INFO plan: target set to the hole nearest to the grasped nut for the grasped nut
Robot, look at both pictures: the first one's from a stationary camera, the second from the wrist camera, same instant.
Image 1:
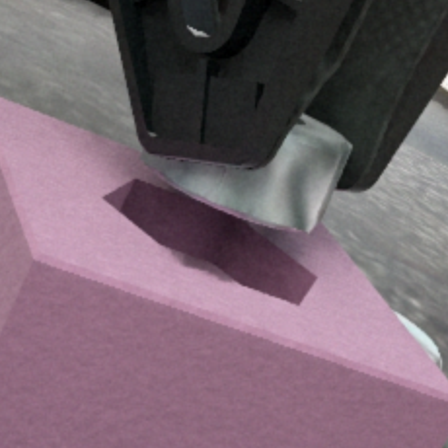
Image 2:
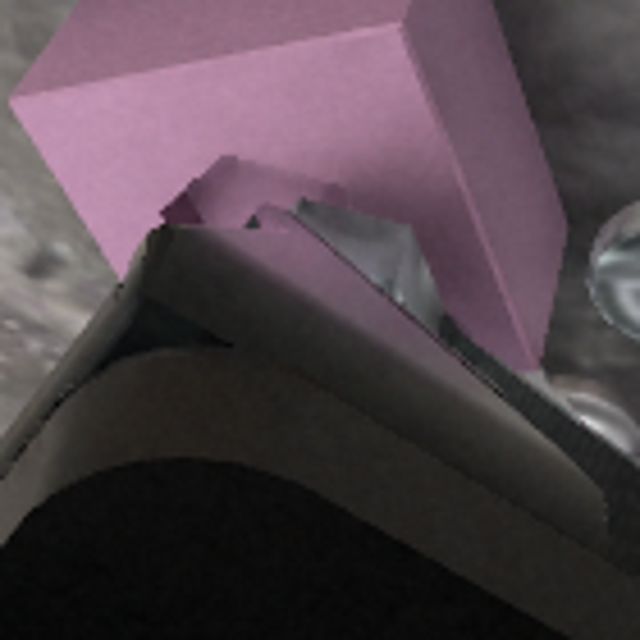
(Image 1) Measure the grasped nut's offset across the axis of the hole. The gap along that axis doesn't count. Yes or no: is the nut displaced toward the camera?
No
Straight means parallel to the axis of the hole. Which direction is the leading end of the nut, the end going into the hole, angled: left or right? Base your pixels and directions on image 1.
right
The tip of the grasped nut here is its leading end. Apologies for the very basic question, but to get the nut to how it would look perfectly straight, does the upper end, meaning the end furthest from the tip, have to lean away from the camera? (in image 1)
No
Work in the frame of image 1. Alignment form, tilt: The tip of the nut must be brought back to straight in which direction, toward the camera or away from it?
The tip must be brought back 3° away from the camera.
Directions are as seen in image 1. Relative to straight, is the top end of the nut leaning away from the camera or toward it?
It leans 3 degrees away from the camera.
